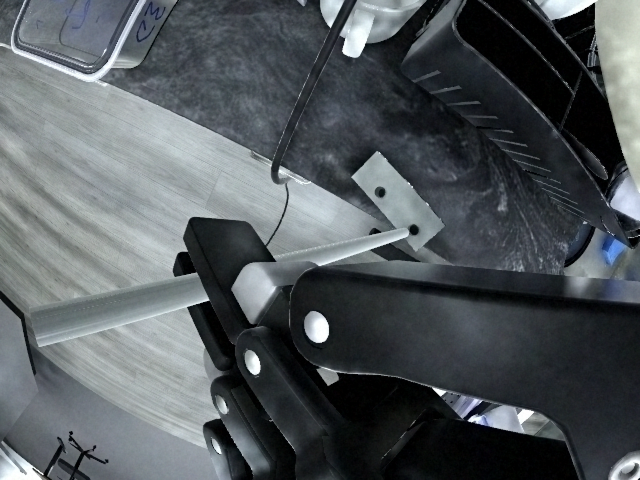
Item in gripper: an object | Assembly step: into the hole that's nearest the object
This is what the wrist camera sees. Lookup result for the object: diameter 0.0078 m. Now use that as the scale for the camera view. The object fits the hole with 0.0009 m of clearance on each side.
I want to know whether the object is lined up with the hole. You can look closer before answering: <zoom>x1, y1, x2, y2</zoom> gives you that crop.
<zoom>350, 190, 450, 290</zoom>
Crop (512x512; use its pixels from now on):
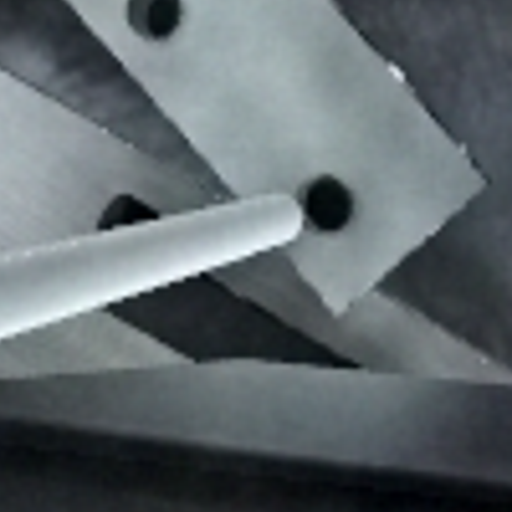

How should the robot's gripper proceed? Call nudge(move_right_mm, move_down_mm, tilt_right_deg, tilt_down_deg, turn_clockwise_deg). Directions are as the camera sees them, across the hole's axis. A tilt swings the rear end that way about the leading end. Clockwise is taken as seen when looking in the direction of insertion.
nudge(6.5, -2.0, 7, -2, 0)

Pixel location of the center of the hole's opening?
(322, 205)

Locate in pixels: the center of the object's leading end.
(279, 218)

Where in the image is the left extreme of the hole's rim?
(293, 204)

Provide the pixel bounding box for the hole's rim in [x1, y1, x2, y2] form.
[293, 174, 352, 235]

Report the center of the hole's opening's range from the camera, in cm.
23.4 cm

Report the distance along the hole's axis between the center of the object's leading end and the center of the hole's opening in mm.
Unclear from nearly end-on: probably 0 to 14 mm. A side view would settle it.

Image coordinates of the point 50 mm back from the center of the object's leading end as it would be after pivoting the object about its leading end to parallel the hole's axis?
(218, 232)

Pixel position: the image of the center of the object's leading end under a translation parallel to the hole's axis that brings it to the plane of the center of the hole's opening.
(282, 217)

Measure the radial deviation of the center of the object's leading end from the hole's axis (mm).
6.8 mm
